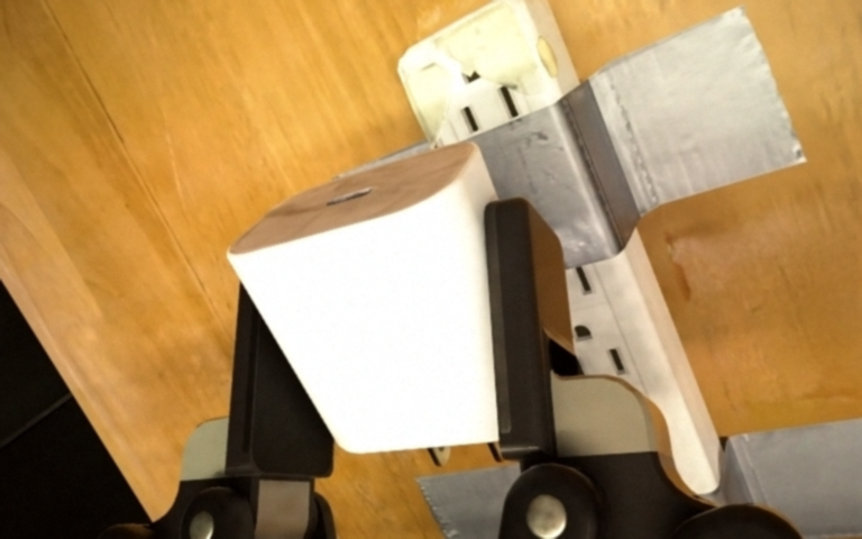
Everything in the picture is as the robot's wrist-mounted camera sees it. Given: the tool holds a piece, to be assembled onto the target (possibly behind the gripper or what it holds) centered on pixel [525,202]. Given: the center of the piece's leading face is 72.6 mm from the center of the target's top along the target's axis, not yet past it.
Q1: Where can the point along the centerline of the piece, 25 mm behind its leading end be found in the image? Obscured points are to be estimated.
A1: (378, 341)
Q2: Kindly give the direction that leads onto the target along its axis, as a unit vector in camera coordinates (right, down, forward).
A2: [0.40, -0.38, 0.83]
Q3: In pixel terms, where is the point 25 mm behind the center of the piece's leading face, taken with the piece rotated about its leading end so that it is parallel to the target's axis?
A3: (358, 321)
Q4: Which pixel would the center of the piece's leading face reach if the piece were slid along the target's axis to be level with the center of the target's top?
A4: (527, 170)
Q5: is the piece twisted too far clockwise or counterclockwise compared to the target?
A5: clockwise
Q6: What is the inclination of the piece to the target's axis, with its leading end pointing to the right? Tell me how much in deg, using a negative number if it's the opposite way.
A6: -7
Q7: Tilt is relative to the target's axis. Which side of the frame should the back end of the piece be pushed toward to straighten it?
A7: Left
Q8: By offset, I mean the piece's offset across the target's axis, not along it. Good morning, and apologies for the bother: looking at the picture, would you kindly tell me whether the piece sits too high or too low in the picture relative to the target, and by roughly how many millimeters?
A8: Too high, by 9.8 mm
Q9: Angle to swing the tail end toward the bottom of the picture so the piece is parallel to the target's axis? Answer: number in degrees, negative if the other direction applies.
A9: -7
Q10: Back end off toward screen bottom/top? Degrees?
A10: Toward screen bottom, 7°
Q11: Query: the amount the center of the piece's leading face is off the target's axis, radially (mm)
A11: 9.8 mm
